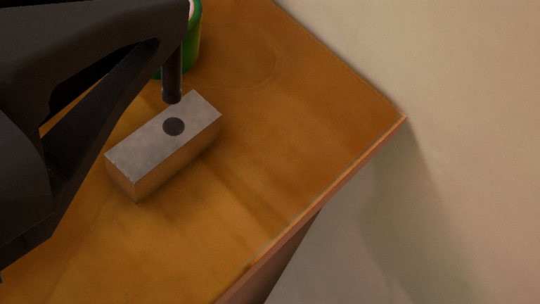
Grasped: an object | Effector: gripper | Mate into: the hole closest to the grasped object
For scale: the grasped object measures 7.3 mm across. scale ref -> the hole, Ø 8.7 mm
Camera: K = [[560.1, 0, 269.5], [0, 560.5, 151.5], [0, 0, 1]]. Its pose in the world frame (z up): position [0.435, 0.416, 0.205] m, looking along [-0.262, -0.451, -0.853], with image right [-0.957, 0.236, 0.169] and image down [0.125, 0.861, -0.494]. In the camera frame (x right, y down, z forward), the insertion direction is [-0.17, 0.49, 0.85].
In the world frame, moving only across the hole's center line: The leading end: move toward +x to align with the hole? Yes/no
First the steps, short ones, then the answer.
Move to the right ≈ 1.1 mm, along [-0.98, 0.19, 0.00]
Move away from the viewer ≈ -0.2 mm, along [-0.19, -0.98, 0.00]
x: 1.1 × -0.98 + -0.2 × -0.19 = -1.0 mm
=> No
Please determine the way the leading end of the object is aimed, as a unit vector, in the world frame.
[-0.01, 0.11, -0.99]
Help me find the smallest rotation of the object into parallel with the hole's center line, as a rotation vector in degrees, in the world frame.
[-6, 0, 0]
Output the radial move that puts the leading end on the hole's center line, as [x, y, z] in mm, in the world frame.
[-1.0, 0.4, 0.0]
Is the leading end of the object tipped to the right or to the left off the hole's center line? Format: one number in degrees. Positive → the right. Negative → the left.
2
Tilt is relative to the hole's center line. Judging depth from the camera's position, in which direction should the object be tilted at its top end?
Toward the camera's position
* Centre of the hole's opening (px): (173,126)
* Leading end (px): (171,98)
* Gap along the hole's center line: 19.1 mm
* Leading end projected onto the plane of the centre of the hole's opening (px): (170,125)
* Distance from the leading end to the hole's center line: 1.1 mm
